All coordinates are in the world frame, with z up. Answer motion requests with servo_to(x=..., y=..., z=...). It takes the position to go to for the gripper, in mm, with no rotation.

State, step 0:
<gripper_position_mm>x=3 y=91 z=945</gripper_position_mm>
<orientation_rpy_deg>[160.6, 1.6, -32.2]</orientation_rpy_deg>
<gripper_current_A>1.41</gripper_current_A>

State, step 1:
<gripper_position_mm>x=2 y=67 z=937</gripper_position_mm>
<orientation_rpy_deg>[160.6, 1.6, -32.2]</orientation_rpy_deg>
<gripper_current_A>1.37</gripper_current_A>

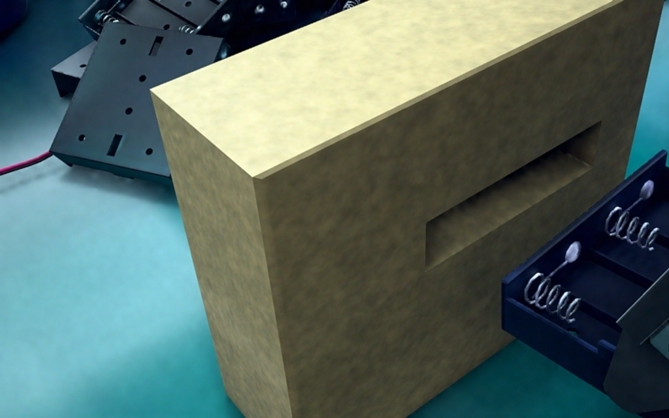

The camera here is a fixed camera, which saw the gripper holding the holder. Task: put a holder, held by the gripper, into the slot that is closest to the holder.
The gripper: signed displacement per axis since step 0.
x=-1 y=-24 z=-8

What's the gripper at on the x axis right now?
2 mm
